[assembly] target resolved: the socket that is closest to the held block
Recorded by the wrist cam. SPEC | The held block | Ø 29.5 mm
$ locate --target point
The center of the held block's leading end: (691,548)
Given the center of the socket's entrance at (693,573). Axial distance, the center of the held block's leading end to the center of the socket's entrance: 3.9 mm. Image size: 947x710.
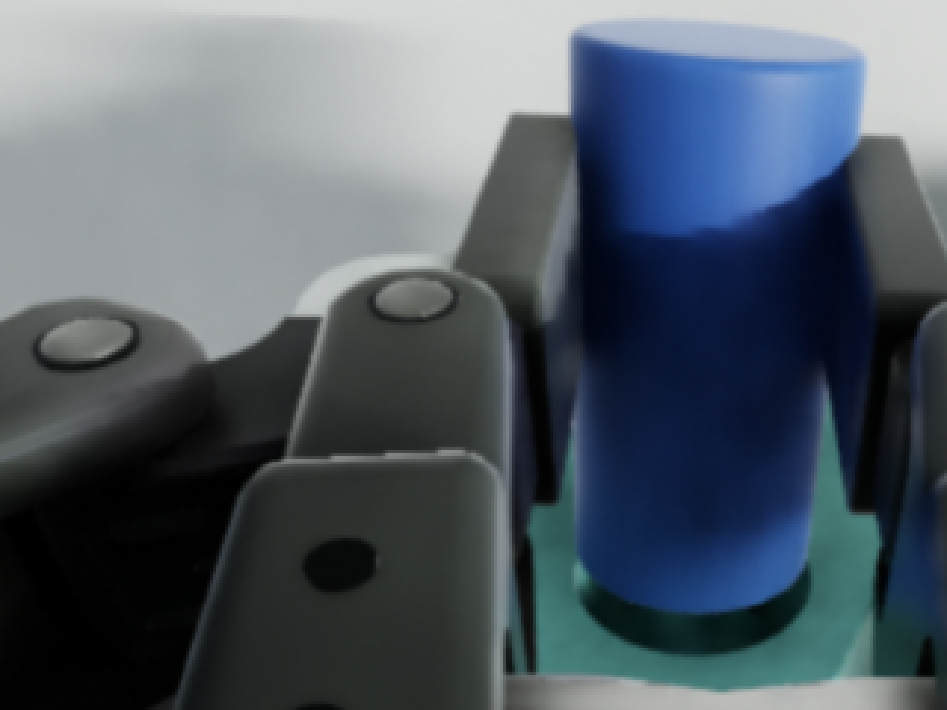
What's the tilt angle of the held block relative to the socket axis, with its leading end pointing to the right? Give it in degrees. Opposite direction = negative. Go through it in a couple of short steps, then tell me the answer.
Leading end at (691,548)
50 mm back along its center line: (715,143)
If it were straight, that would be at (705,153)
The difference has a component of 9.1 px to the right
At about 9.86 px/mm, that's 9.1 / 9.86 = 0.9 mm
Its back end leans asin(0.9 / 50) = 1° that way, so its leading end points to the left
Final answer: -1

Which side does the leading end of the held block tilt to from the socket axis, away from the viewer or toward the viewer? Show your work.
If it were straight, the held block would be seen about 52° from end-on
It's seen about 57° from end-on
Its back end leans 57 - 52 = 5° away from the viewer, so its leading end points toward the viewer
Final answer: Toward

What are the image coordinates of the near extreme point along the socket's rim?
(690,655)

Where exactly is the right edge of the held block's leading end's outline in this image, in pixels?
(806,553)

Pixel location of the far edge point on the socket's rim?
(696,504)

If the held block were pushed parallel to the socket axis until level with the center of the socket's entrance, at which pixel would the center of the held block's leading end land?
(690,571)
